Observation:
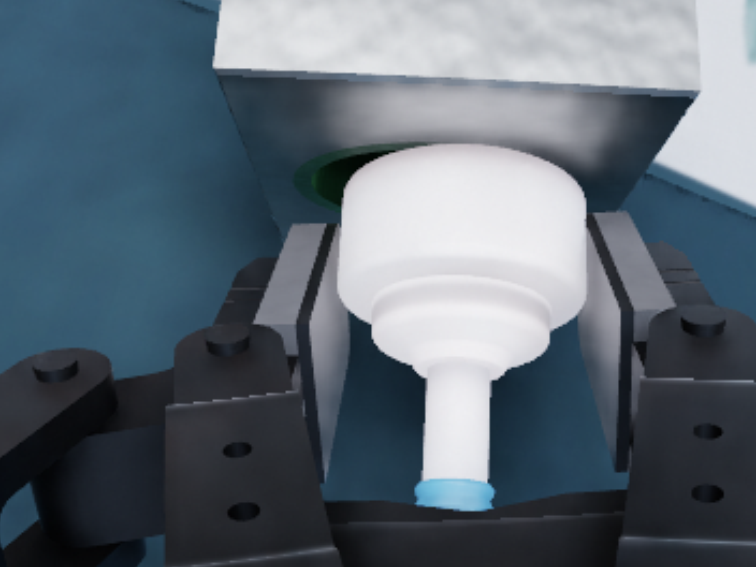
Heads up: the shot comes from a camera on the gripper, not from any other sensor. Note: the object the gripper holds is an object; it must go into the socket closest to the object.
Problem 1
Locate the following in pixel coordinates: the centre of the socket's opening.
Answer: [433, 190]
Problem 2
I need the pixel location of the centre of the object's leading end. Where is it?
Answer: [464, 203]
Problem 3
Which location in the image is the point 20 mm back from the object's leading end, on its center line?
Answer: [460, 332]
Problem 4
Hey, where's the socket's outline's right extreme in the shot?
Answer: [556, 194]
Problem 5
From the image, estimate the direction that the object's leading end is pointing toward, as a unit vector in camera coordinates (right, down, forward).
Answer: [0.04, -0.87, 0.50]
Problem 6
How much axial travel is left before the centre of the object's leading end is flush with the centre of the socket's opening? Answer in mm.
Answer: 3.6 mm
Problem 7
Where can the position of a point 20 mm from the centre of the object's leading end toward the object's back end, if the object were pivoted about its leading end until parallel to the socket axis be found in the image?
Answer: [459, 339]
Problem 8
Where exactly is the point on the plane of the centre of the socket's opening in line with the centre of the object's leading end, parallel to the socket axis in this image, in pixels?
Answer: [464, 179]
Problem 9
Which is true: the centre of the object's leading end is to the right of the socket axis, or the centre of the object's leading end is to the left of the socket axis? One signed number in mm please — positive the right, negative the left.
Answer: 4.6
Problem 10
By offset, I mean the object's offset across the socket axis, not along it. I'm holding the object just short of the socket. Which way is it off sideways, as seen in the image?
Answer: Right.
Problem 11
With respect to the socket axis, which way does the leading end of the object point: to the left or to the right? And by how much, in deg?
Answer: 0 degrees
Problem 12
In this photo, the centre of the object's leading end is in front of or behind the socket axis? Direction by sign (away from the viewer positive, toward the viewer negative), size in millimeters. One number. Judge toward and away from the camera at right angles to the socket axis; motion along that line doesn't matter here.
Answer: -5.8
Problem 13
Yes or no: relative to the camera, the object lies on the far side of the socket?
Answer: No
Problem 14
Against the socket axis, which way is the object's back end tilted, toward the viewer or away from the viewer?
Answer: toward
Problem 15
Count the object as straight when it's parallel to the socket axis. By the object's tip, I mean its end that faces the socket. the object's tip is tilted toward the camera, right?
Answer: no
